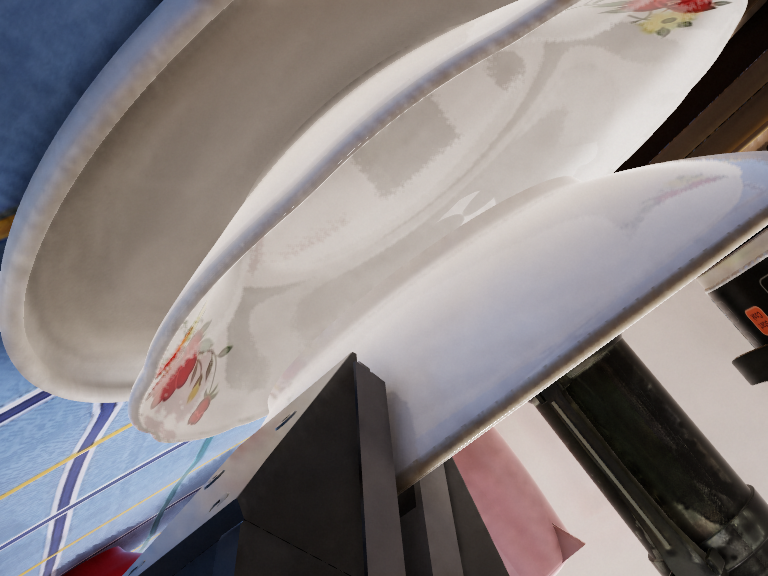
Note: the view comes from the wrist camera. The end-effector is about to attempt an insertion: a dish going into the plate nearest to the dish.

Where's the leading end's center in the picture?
[426, 300]

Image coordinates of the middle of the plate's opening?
[452, 242]

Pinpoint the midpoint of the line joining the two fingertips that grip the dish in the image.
[333, 445]

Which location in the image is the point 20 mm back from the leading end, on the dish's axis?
[474, 365]

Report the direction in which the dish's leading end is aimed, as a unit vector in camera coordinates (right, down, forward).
[-0.57, -0.79, 0.22]

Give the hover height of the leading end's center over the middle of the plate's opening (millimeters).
10

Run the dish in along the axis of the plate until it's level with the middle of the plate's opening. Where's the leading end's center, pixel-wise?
[404, 271]

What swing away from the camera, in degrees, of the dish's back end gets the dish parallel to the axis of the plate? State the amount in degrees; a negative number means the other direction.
0

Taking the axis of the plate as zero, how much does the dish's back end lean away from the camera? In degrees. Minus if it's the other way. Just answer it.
0

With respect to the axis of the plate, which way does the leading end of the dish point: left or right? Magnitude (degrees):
0°

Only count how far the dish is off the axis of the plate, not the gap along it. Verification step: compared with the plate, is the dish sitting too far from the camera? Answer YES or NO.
NO

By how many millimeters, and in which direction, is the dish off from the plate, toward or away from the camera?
7 mm toward the camera

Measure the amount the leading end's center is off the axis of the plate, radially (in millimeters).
16
